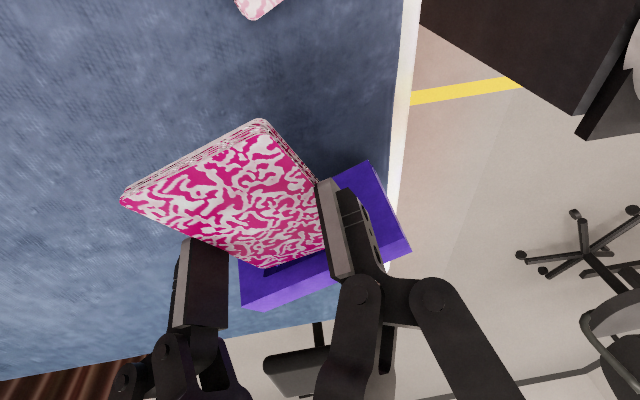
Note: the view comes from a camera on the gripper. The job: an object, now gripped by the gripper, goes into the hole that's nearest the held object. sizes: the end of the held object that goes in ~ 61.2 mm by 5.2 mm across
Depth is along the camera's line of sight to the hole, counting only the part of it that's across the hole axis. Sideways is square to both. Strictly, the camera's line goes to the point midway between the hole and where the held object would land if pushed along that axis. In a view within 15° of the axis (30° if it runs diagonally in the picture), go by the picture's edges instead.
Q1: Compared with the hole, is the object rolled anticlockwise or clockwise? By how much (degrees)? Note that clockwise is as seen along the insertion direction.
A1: clockwise, 4°

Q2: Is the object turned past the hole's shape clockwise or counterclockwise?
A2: clockwise

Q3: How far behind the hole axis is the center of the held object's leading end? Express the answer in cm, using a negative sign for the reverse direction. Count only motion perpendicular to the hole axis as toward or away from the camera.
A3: -0.3

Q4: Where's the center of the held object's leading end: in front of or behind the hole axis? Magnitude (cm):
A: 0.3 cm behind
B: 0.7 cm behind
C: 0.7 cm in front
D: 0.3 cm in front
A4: D

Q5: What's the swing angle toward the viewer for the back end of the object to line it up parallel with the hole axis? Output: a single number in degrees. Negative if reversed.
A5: -1

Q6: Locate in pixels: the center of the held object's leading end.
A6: [310, 250]

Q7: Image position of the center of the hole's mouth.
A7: [310, 249]

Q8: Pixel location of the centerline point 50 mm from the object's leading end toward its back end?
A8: [256, 213]

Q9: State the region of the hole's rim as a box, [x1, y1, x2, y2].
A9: [263, 221, 361, 275]

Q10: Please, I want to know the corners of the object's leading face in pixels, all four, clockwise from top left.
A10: [268, 261], [356, 228], [358, 237], [268, 269]

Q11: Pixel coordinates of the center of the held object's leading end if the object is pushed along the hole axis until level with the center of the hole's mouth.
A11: [313, 252]

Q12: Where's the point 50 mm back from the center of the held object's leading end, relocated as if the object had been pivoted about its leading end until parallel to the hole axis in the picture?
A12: [255, 213]

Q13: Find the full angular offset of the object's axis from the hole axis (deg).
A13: 1°
